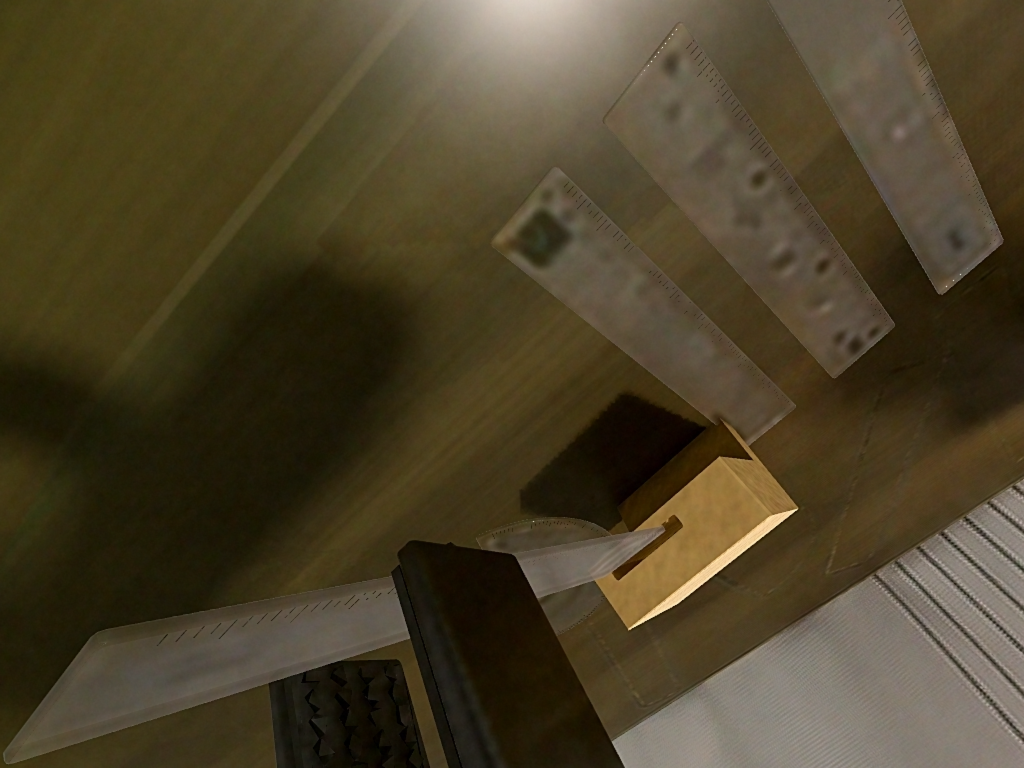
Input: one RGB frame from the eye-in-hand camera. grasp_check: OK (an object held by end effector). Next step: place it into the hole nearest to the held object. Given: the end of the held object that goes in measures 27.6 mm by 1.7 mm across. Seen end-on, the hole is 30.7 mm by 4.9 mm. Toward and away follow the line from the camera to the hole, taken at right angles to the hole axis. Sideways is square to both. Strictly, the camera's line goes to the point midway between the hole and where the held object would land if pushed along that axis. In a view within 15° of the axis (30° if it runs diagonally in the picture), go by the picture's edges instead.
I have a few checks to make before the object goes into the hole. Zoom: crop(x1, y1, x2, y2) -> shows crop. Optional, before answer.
crop(470, 440, 700, 670)
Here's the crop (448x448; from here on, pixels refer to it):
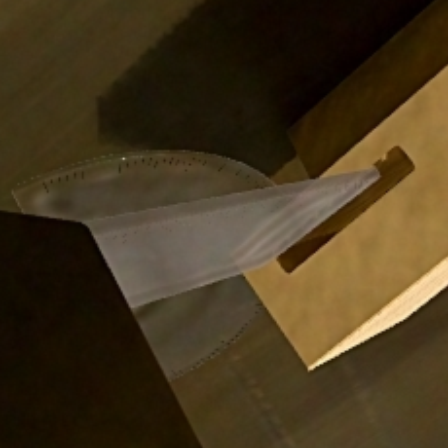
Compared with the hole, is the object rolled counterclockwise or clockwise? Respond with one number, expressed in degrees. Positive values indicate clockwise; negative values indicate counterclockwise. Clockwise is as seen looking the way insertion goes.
+3
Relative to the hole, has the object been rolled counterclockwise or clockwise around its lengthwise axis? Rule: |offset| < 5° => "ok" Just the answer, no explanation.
ok
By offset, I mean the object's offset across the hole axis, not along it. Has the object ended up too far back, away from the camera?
Yes
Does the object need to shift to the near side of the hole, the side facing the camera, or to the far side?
near
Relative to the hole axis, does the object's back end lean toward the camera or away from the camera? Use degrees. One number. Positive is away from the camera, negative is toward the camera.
+1
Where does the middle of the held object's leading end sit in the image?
(319, 217)
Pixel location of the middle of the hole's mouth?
(341, 211)
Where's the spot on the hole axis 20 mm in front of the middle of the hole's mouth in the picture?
(295, 223)
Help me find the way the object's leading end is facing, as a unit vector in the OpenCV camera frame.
[0.57, 0.13, 0.81]
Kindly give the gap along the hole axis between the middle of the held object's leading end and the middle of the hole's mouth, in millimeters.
5 mm
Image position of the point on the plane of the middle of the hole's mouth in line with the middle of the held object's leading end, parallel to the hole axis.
(332, 214)
